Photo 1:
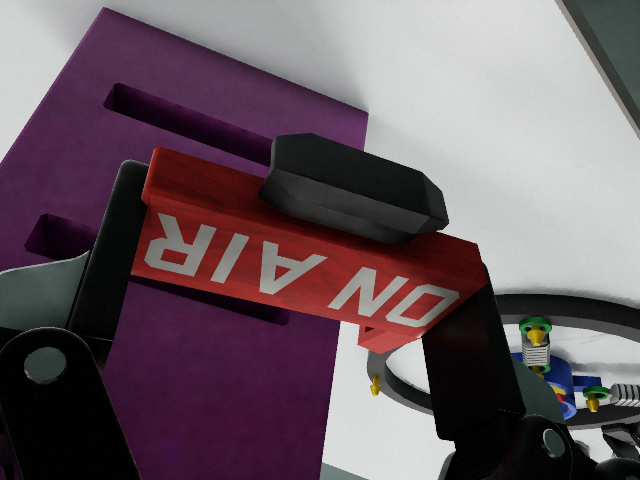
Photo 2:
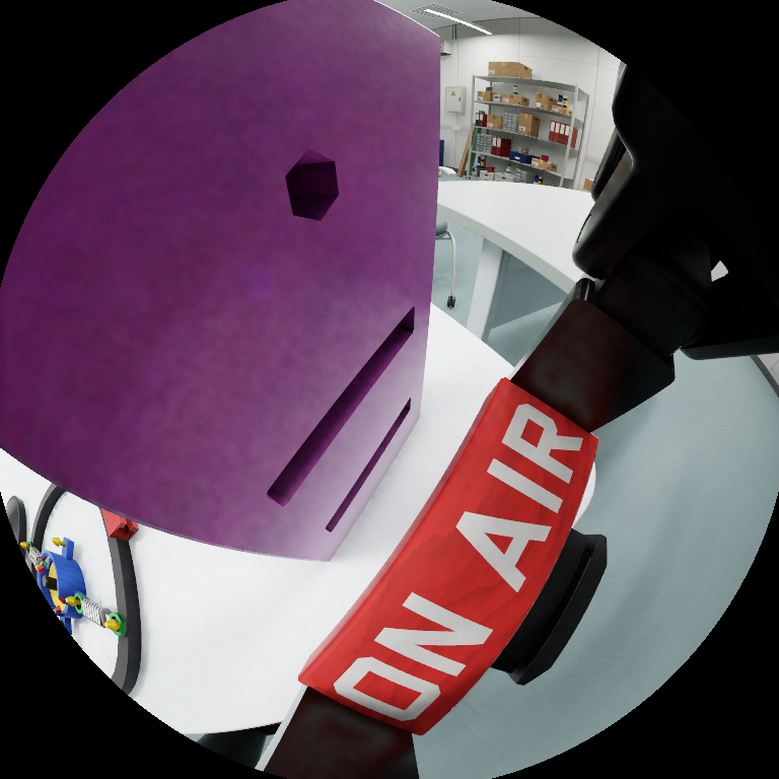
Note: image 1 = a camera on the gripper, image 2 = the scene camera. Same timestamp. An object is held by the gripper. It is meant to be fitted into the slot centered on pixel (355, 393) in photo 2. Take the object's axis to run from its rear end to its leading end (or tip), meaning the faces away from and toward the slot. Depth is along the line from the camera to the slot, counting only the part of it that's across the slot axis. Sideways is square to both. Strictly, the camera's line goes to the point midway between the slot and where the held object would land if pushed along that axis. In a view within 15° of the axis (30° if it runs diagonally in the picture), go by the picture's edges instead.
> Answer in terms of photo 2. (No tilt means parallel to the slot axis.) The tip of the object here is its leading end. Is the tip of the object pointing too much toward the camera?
Yes

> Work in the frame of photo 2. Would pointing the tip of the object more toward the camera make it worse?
Yes

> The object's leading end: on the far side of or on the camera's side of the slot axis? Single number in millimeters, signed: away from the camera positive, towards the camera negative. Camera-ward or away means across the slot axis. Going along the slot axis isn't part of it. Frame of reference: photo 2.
-20

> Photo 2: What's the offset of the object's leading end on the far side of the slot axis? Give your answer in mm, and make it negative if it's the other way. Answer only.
-20

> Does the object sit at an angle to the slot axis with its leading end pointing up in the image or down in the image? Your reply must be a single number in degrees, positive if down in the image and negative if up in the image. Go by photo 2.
-6

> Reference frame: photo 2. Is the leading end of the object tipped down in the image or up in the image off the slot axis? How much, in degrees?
6° up

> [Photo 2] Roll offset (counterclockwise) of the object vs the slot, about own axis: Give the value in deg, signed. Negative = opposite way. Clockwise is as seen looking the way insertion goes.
7

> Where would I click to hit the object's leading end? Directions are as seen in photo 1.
(286, 289)

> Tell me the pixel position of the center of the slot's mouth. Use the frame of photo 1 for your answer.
(168, 271)

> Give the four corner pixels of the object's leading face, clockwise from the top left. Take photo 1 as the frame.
(130, 230), (414, 300), (420, 341), (118, 275)

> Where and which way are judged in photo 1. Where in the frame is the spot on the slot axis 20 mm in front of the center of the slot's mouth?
(178, 237)

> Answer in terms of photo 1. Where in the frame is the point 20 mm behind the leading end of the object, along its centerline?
(321, 241)

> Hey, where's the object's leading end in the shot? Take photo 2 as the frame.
(407, 534)

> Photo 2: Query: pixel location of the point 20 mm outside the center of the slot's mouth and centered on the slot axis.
(418, 422)

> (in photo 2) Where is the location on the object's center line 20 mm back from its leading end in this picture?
(494, 581)

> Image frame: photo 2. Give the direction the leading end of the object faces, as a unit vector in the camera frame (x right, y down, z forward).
[-0.83, -0.51, 0.22]

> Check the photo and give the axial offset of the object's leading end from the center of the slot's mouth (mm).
31

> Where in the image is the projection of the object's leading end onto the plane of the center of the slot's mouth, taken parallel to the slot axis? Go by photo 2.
(279, 455)

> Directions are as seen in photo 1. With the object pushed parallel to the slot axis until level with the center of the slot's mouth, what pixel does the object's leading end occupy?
(253, 334)

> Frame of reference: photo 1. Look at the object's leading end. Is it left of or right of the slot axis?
right

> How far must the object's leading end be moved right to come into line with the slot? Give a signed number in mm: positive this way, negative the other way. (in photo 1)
-29
